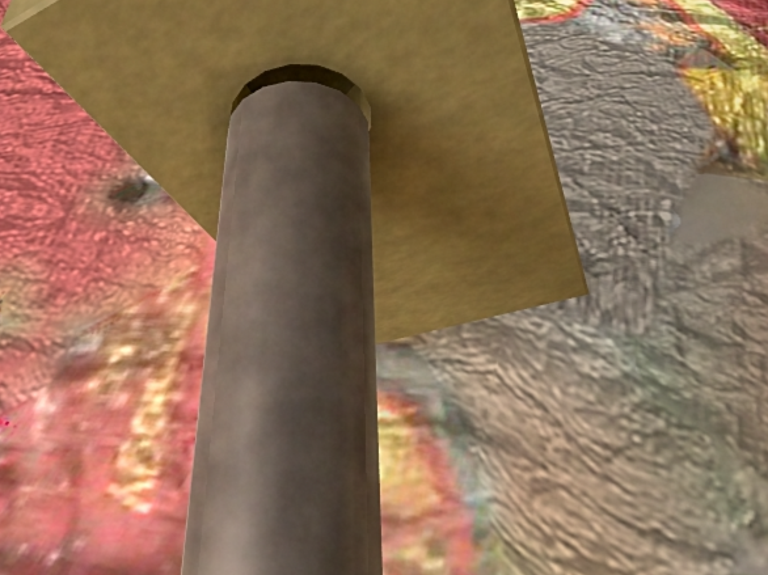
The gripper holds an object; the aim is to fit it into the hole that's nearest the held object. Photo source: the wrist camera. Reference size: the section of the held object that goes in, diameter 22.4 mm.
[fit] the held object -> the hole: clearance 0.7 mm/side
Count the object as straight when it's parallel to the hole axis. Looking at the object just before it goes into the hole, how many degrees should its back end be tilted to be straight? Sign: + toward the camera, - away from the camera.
+4°

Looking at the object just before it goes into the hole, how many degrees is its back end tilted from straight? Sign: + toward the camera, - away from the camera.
-4°

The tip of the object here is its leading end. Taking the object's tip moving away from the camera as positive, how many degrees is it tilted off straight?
-4°

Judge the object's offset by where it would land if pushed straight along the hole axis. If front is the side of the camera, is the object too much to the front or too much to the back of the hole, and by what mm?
Too much to the front, 2.8 mm.

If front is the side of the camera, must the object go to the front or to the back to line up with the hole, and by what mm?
To the back, 2.8 mm.

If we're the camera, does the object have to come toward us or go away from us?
away from us
